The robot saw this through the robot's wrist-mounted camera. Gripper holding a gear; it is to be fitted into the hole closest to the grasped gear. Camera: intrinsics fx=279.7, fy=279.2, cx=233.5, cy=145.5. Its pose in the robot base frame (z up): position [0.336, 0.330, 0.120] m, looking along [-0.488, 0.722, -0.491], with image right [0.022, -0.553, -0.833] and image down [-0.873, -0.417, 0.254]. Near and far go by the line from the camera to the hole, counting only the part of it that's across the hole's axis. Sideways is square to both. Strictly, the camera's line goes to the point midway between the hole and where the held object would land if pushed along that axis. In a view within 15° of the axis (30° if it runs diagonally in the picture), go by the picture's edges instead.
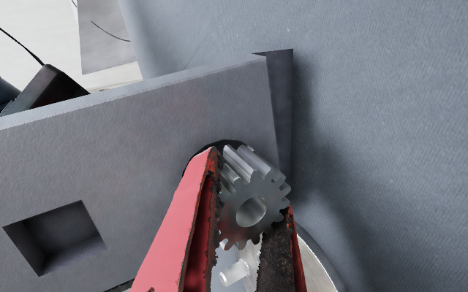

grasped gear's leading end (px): (225, 182)
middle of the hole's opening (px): (223, 178)
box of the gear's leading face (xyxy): [185, 144, 261, 217]
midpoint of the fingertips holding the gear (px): (239, 182)
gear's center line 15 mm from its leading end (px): (240, 198)
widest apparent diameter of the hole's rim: 84 px
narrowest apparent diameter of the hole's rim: 69 px
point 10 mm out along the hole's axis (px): (229, 188)
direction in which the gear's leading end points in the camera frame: [-0.46, -0.40, 0.79]
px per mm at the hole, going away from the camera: 1.6
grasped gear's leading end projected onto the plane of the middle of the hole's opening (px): (223, 178)
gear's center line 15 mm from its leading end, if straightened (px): (237, 198)
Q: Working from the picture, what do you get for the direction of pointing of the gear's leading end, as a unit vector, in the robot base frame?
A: [-0.04, 0.99, -0.10]
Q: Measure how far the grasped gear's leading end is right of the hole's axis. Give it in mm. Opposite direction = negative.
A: 0
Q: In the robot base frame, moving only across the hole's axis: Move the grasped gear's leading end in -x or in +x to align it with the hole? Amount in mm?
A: 0 mm
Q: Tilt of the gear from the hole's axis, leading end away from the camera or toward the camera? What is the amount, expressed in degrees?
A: 6° toward
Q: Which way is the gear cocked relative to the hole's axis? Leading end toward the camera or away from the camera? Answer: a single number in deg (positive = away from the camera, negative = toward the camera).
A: -6
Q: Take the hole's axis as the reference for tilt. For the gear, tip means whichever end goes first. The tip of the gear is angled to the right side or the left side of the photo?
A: It is angled to the left side.
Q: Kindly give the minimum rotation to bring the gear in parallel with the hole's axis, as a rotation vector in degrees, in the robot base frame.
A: [-6, 0, 3]
